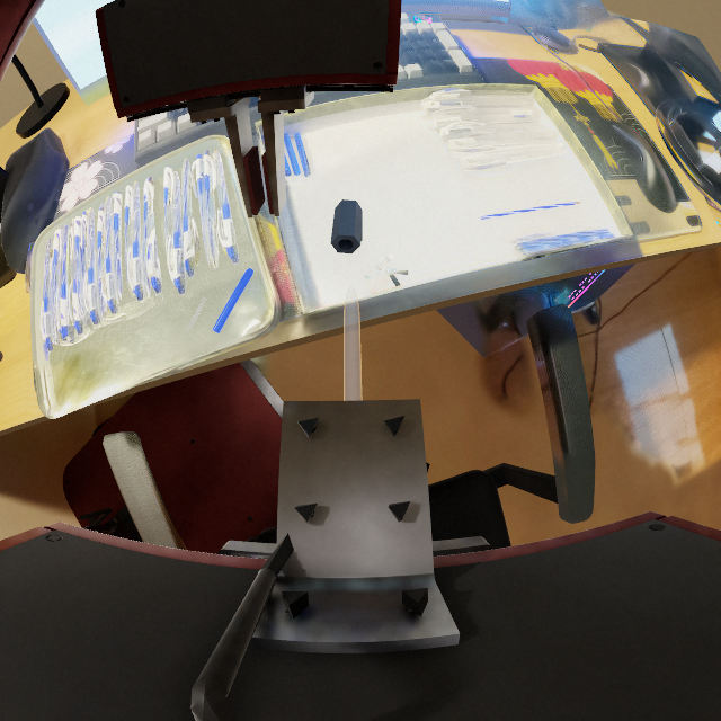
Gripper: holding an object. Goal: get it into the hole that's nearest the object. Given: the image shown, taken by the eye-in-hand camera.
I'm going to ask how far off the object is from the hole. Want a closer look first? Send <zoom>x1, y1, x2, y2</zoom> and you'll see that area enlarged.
<zoom>260, 200, 400, 340</zoom>
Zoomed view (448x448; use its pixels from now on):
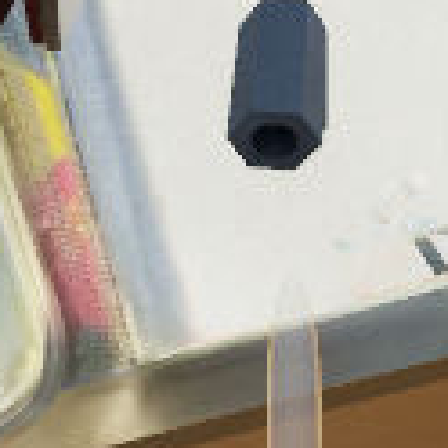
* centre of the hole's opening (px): (274, 141)
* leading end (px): (292, 280)
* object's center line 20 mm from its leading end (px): (293, 373)
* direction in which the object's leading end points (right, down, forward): [-0.02, -0.89, 0.45]
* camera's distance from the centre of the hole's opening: 22.6 cm
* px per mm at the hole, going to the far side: 3.6
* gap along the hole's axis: 32.5 mm
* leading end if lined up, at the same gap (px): (263, 272)
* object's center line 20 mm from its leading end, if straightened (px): (287, 373)
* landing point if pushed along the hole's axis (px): (300, 149)
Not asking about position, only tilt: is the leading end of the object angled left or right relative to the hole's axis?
left
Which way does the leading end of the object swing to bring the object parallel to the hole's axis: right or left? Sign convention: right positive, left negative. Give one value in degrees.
3
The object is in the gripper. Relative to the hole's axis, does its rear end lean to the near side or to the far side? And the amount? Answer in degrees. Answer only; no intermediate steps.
1° to the near side
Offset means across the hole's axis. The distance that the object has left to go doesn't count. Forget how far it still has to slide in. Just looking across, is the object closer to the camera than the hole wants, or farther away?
farther away
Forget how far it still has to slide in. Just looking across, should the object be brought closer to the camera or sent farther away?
closer
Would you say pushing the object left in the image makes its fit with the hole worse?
No
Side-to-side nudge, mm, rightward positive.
-5.2 mm
